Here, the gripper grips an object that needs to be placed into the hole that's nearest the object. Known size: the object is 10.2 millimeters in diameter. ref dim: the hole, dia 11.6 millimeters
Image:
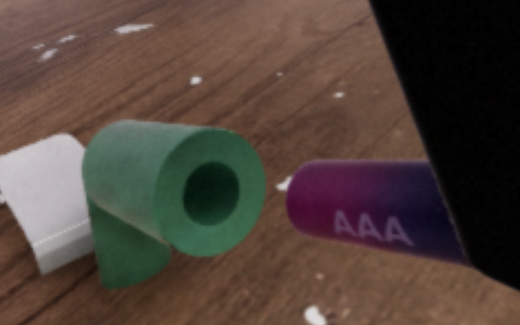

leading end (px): (312, 199)
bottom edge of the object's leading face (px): (303, 236)
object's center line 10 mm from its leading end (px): (383, 205)
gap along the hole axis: 22.8 mm
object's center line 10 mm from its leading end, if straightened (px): (380, 215)
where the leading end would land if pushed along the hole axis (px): (212, 174)
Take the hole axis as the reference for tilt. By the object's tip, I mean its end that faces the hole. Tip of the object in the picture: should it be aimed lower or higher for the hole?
higher
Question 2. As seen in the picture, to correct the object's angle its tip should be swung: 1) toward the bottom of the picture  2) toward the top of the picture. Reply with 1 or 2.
2
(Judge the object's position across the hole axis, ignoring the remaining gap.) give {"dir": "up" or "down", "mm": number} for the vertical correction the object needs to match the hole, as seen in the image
{"dir": "down", "mm": 3.4}
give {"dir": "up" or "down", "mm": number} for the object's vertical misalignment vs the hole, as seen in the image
{"dir": "up", "mm": 3.4}
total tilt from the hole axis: 7 degrees
